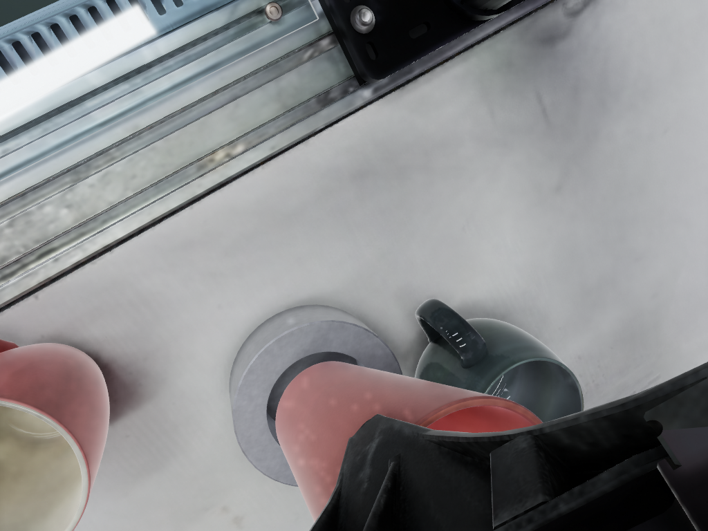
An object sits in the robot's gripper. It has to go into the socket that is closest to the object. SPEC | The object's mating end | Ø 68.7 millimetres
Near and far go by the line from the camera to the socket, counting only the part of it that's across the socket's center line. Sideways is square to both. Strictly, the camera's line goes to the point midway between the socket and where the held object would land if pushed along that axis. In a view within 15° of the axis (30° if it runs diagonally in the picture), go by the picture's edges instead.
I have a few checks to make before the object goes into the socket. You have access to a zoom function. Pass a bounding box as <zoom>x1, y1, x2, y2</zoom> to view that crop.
<zoom>210, 240, 450, 480</zoom>
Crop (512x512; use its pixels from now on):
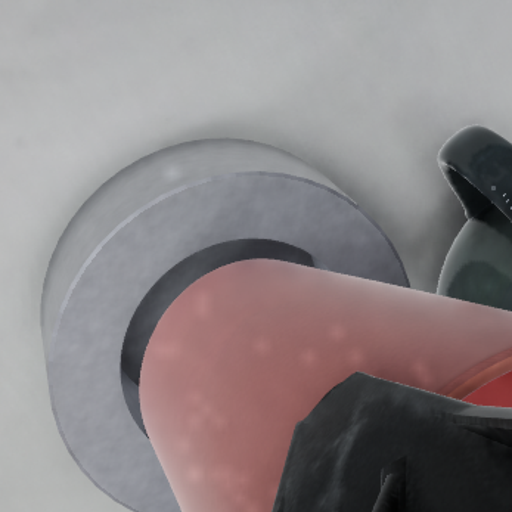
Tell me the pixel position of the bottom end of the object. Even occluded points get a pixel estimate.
(247, 371)
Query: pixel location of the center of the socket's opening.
(242, 354)
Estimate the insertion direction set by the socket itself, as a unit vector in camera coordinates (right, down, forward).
[-0.30, -0.16, 0.94]
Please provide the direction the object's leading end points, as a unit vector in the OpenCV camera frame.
[-0.42, -0.02, 0.91]
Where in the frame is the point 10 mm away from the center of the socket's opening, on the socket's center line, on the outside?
(250, 370)
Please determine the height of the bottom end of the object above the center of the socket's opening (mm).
25 mm
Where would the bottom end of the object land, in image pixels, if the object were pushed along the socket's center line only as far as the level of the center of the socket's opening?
(226, 331)
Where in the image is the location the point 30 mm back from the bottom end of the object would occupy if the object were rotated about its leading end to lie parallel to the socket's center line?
(278, 427)
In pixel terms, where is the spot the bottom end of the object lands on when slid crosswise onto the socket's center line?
(264, 395)
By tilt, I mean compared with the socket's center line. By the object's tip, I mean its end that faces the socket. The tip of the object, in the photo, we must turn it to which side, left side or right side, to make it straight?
right
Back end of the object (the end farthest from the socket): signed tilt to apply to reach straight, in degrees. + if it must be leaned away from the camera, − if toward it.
4°
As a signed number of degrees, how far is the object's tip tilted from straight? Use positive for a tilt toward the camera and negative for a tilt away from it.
-4°
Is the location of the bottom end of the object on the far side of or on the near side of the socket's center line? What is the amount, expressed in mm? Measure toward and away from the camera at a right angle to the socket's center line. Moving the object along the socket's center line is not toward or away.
near side, 9 mm
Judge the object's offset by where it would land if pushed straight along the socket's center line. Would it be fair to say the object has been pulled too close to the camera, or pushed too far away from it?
pulled
